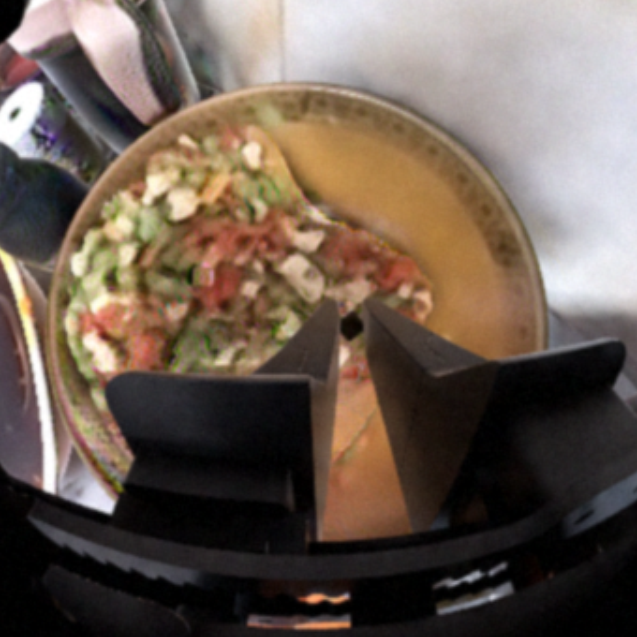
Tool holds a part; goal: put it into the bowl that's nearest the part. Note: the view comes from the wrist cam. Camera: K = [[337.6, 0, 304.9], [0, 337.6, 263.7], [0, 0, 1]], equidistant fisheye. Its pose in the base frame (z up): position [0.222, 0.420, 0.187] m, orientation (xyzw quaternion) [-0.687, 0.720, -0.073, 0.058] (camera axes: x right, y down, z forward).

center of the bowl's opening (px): [290, 327]
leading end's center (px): [349, 327]
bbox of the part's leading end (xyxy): [332, 311, 365, 343]
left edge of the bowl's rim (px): [51, 315]
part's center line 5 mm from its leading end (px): [351, 325]
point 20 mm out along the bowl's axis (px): [288, 328]
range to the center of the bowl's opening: 11.6 cm
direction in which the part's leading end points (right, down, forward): [-0.02, 0.29, 0.96]
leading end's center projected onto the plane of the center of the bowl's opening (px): [348, 327]
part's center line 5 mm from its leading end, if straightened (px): [351, 327]

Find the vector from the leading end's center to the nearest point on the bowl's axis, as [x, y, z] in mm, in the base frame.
[1.0, 19.9, 0.0]

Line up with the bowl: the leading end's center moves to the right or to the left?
left

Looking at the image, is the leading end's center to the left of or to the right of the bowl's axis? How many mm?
right, 20.0 mm

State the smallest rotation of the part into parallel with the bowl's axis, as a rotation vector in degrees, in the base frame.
[0, -6, 0]

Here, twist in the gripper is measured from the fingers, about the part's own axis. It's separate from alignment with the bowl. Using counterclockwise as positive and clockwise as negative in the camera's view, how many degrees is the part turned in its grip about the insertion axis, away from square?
+34°

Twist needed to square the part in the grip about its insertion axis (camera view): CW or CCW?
CW

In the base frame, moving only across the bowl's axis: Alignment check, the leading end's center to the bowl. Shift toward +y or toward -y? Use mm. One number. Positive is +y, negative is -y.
19.9

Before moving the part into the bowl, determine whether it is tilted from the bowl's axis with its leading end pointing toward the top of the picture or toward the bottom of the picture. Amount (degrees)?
down, 6°

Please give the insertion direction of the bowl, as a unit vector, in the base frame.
[0.00, 0.00, -1.00]
